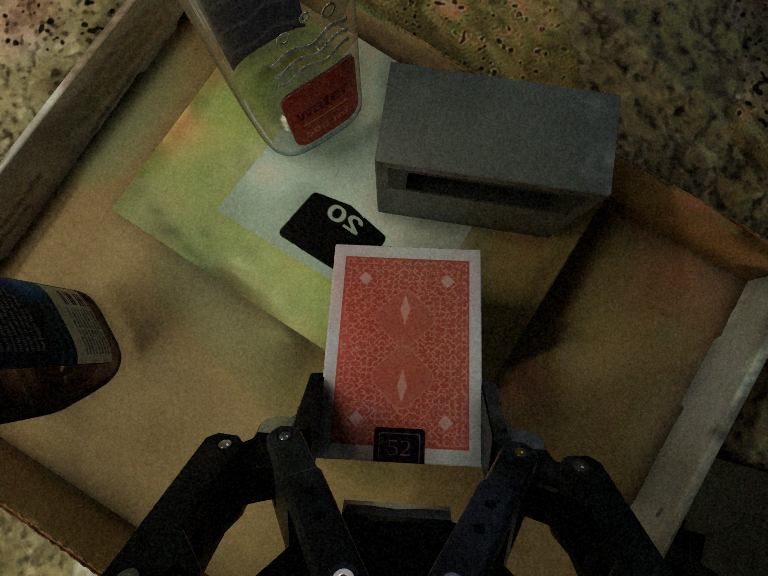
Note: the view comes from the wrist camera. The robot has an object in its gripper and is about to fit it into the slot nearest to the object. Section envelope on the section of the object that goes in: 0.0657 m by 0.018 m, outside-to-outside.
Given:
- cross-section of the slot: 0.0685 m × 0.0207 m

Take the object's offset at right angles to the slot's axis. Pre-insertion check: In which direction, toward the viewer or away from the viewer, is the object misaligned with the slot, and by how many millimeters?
Away from the viewer, 11.7 mm
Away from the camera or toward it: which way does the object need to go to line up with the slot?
toward
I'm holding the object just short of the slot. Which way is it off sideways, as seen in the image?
Left.
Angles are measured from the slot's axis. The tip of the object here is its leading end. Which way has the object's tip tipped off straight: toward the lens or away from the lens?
Away from the lens, by 10°.
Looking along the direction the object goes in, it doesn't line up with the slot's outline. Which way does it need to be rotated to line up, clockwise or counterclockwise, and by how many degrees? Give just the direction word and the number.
clockwise 2
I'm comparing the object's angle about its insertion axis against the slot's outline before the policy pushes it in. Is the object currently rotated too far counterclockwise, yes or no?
Yes.
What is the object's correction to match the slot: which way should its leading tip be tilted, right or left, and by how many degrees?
Right, 7 degrees
